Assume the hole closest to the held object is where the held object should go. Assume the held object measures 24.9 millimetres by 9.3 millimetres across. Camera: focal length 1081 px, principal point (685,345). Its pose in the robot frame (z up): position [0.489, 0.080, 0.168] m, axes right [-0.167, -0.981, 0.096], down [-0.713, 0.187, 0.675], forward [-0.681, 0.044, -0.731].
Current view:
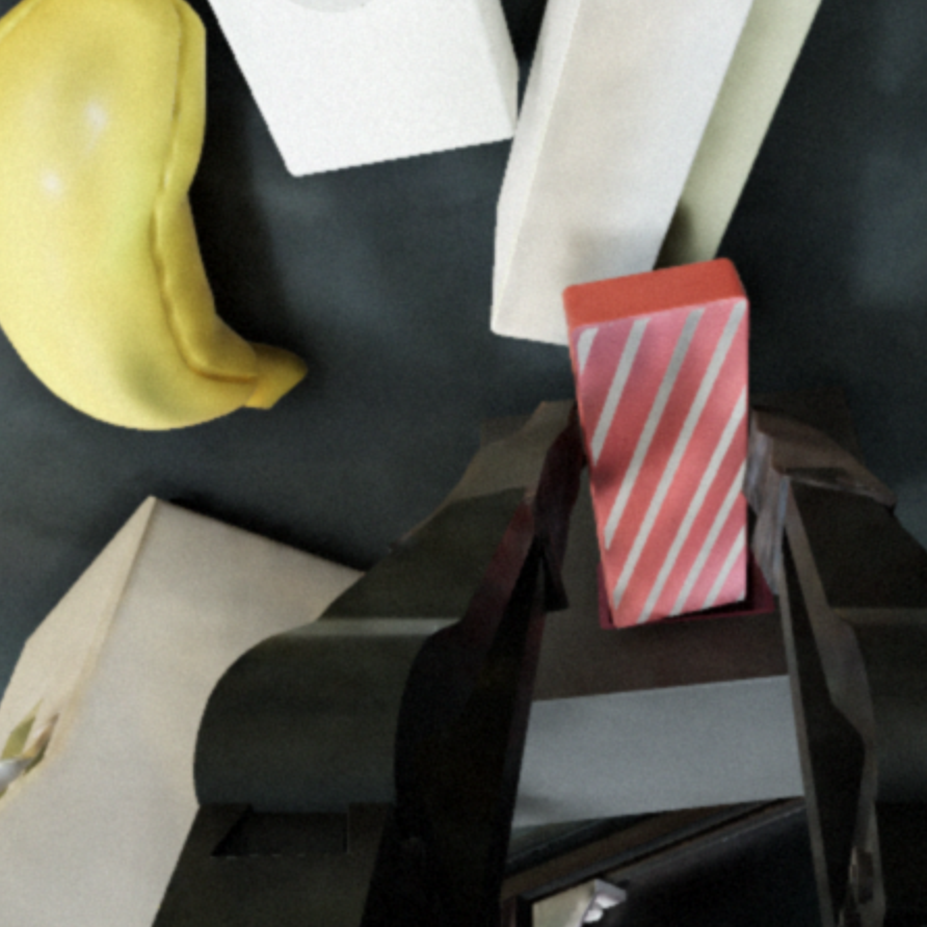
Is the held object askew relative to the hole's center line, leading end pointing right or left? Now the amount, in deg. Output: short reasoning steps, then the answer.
Leading end at (675,594)
50 mm back along its center line: (662,413)
If it were straight, that would be at (664,408)
The difference has a component of 1.6 px left
At about 6.48 px/mm, that's 1.6 / 6.48 = 0.2 mm
Its back end leans asin(0.2 / 50) = 0° that way
Answer: 0°
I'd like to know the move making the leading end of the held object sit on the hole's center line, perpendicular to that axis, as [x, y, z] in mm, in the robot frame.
[-0.2, -1.8, -3.0]
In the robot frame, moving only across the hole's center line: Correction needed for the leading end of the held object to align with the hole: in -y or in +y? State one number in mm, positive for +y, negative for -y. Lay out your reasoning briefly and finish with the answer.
Move right ≈ 1.7 mm, along [-0.14, -0.99, 0.04]
Move away from the camera ≈ 3.1 mm, along [-0.01, -0.04, -1.00]
y: 1.7 × -0.99 + 3.1 × -0.04 = -1.8 mm
Answer: -1.8
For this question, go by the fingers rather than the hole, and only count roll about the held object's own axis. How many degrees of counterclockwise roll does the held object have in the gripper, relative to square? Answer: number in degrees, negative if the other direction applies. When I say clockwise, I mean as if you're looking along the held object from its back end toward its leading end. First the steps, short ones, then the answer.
Across its leading end, its midline runs from (610,609) to (740,580)
Square in the fingers, that would run from (609,595) to (742,592)
So it's rolled about 13° counterclockwise
Answer: 13
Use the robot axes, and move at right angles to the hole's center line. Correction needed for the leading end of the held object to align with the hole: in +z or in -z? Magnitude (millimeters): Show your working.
Move right ≈ 1.7 mm, along [-0.14, -0.99, 0.04]
Move away from the camera ≈ 3.1 mm, along [-0.01, -0.04, -1.00]
z: 1.7 × 0.04 + 3.1 × -1.0 = -3.0 mm
Answer: 3.0 mm -z
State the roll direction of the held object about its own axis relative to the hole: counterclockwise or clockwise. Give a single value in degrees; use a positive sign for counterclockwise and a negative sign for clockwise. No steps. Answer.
8
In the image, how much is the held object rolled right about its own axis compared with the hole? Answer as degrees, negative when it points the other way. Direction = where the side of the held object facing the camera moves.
8
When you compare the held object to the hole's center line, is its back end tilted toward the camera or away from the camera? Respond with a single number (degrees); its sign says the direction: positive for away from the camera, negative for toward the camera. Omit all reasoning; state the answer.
-1
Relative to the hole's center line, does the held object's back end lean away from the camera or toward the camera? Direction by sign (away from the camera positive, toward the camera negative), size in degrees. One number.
-1
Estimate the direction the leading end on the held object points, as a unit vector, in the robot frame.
[-0.99, 0.13, -0.02]
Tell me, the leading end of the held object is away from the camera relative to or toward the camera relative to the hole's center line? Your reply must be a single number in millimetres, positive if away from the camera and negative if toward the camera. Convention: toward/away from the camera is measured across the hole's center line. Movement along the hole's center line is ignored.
-3.1
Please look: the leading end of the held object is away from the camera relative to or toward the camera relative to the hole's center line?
Toward
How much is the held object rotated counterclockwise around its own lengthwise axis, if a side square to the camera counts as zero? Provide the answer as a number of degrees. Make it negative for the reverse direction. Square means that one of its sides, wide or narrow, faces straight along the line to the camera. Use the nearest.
9
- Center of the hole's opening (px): (684,586)
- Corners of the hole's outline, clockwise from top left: (606,564), (755,549), (765,609), (609,624)
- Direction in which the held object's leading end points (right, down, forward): [0.03, 0.72, 0.70]
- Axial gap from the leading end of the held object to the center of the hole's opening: 2.1 mm
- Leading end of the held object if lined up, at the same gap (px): (683,579)
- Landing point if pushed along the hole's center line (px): (676,600)
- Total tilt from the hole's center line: 1°
